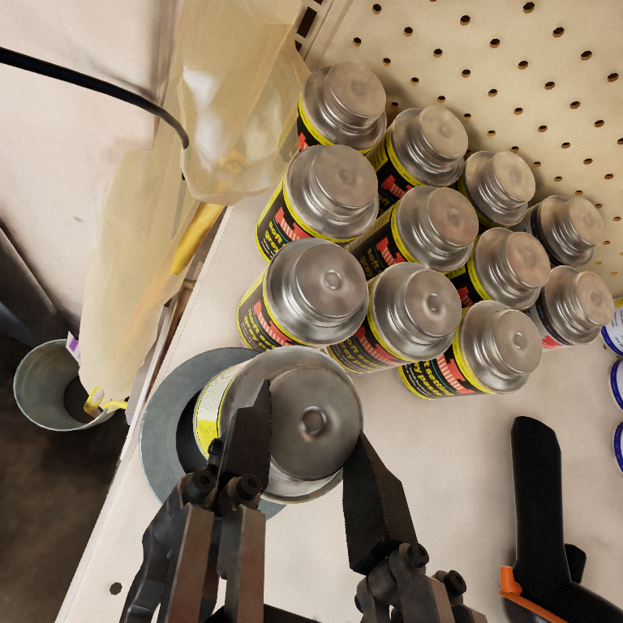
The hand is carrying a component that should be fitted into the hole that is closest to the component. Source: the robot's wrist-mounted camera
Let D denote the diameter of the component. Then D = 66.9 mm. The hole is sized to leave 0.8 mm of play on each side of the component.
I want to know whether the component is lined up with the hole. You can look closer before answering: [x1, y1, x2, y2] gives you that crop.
[130, 280, 360, 510]
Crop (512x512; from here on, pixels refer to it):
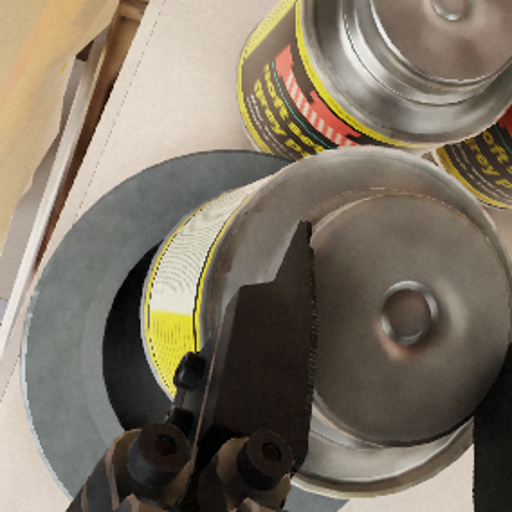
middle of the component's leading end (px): (265, 307)
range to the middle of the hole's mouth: 26.3 cm
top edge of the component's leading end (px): (271, 184)
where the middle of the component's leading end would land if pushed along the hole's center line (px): (262, 307)
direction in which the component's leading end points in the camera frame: [-0.40, 0.21, 0.89]
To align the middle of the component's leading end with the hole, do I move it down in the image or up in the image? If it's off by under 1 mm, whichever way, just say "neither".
down
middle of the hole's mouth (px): (234, 343)
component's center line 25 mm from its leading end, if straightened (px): (290, 304)
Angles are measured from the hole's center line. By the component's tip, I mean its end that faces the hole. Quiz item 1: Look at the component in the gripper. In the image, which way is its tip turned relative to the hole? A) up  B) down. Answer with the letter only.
A
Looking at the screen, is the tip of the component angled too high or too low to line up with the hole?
Too high
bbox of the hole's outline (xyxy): [102, 217, 352, 480]
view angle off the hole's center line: 13 deg
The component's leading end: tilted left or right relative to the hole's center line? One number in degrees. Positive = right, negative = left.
-1
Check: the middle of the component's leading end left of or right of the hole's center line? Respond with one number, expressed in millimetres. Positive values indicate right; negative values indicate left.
+7
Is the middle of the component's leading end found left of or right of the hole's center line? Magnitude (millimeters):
7 mm right
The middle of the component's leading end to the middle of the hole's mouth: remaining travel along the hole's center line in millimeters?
Unclear from nearly end-on: about 0 to 23 mm. A look from the side would help.
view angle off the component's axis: 15 deg
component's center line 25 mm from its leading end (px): (291, 308)
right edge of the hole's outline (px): (353, 342)
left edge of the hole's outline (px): (102, 344)
